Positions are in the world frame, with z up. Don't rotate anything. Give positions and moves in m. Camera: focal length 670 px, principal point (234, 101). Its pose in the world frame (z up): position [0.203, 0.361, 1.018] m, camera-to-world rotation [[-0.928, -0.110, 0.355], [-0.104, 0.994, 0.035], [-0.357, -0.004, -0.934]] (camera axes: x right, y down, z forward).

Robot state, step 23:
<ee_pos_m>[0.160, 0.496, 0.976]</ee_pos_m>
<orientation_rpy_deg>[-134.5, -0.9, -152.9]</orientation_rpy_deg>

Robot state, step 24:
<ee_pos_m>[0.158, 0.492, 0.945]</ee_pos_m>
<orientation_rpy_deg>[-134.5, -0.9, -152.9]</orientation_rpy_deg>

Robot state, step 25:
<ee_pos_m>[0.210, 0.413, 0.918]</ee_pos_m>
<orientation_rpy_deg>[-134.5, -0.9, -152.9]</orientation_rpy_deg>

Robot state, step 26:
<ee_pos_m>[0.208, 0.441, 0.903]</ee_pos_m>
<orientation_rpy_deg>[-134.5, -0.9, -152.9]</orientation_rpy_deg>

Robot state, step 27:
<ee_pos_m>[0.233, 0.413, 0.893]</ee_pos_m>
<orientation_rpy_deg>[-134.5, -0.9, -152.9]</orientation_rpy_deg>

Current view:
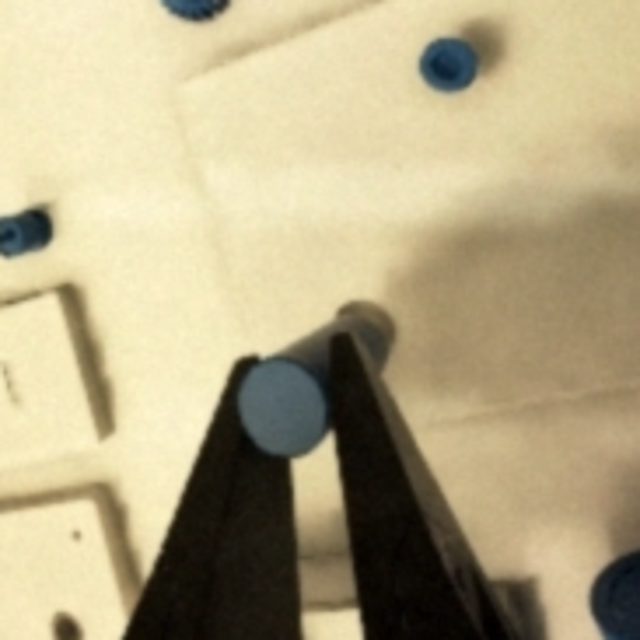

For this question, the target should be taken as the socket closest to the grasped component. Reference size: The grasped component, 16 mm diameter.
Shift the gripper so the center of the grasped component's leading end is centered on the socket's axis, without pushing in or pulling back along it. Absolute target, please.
[0.234, 0.416, 0.893]
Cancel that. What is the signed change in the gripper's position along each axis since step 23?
[0.073, -0.083, -0.083]
